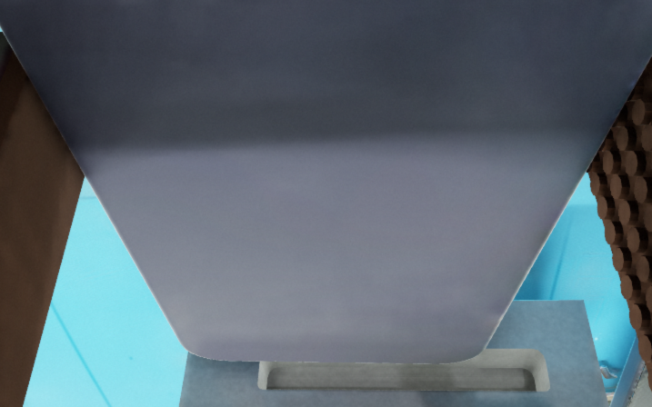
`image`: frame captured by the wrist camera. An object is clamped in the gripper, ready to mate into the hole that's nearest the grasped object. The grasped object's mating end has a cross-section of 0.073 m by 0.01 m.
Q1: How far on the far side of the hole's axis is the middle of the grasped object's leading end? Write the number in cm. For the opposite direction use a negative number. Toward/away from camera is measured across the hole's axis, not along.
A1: 0.39
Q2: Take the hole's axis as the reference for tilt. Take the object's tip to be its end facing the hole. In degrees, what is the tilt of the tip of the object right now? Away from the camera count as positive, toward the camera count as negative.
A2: +2°
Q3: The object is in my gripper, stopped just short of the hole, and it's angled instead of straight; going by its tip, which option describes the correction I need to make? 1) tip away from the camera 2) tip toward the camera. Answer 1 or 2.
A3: 2
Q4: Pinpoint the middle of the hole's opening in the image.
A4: (400, 369)
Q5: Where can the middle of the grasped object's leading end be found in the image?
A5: (332, 346)
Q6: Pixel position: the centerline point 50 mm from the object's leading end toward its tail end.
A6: (331, 247)
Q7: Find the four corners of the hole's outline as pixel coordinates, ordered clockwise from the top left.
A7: (261, 348), (543, 348), (551, 391), (257, 389)
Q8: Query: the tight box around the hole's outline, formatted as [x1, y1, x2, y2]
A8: [257, 348, 551, 391]
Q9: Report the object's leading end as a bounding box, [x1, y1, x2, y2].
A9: [210, 327, 455, 365]
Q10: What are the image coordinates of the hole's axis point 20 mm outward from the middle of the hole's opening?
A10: (403, 337)
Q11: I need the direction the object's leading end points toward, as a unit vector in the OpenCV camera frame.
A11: [0.02, 0.55, 0.84]
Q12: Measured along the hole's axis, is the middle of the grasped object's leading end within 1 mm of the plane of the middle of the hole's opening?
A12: No
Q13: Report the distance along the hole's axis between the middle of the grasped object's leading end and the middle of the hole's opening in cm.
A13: 0.66 cm
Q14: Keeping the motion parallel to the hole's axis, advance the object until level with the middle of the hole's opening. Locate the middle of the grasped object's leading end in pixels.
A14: (334, 356)
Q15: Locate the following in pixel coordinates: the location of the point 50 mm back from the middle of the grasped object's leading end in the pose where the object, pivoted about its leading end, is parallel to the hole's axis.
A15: (317, 239)
